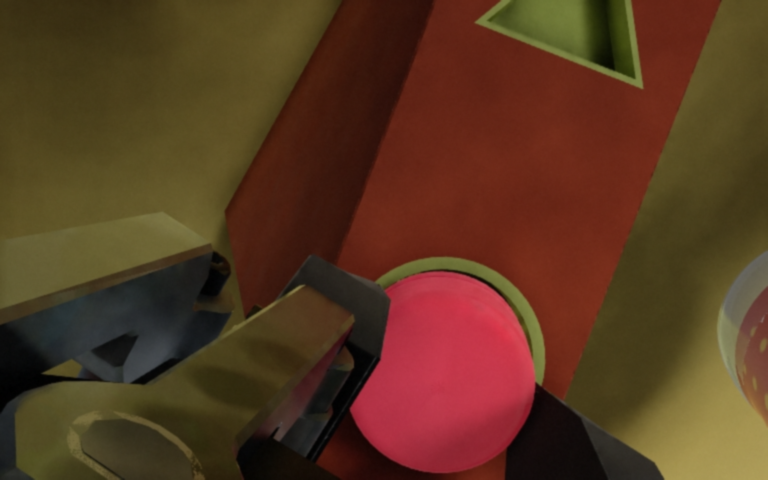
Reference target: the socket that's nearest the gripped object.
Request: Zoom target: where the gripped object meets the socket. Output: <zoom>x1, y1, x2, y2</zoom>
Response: <zoom>300, 110, 670, 480</zoom>
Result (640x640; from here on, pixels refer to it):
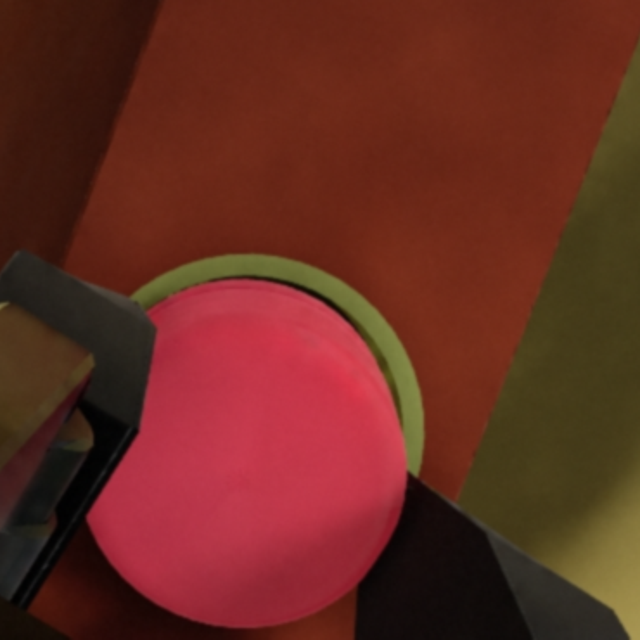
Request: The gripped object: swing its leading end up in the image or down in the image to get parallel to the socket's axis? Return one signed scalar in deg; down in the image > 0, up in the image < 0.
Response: 7
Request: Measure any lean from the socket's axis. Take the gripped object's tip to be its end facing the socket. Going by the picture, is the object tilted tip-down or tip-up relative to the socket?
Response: tip-up
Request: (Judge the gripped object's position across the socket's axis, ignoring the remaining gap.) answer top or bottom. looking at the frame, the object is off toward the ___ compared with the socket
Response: top
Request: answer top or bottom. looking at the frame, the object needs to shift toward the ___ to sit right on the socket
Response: bottom
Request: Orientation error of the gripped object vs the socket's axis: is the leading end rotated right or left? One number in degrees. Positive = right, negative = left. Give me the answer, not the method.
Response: 6
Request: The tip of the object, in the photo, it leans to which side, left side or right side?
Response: right
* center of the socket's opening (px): [245, 433]
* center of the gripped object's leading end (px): [241, 421]
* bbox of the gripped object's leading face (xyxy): [95, 278, 389, 560]
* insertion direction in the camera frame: [-0.03, -0.06, 1.00]
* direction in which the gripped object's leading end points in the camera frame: [0.07, -0.18, 0.98]
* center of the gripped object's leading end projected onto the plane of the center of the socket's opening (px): [237, 413]
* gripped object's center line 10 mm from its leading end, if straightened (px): [251, 441]
